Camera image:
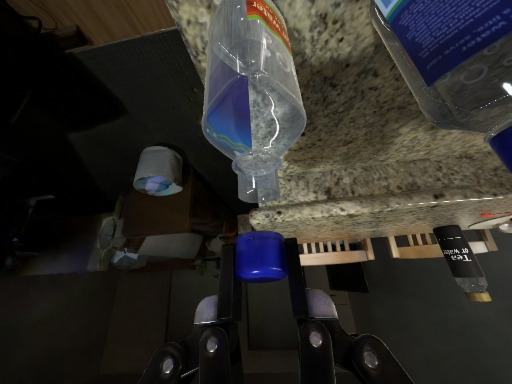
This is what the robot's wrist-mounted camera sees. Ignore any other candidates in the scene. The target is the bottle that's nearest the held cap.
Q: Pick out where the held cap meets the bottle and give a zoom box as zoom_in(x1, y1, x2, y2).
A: zoom_in(170, 140, 340, 310)
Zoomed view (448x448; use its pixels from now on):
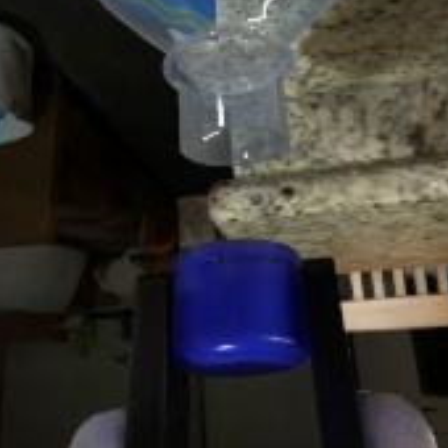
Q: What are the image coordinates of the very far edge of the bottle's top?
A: [236, 166]
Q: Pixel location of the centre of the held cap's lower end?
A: [236, 264]
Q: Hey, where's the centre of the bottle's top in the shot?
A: [235, 147]
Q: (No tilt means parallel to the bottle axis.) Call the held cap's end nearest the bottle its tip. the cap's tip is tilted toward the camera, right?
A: no
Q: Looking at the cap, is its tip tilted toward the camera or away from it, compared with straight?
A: away
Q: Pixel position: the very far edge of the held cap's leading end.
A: [238, 285]
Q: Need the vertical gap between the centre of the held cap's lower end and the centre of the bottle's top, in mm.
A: 24.0
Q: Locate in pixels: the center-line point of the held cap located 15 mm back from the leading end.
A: [240, 330]
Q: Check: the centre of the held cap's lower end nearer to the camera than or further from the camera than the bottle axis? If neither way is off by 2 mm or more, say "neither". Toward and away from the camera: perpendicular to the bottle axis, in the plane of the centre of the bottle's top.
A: Further
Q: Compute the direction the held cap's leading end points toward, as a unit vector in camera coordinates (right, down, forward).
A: [-0.04, -0.81, 0.58]
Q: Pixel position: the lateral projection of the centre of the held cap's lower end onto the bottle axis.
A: [243, 253]
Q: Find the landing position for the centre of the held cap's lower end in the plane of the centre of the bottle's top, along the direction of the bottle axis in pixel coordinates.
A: [230, 168]
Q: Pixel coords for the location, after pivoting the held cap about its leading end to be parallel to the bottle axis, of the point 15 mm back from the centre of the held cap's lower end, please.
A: [241, 332]
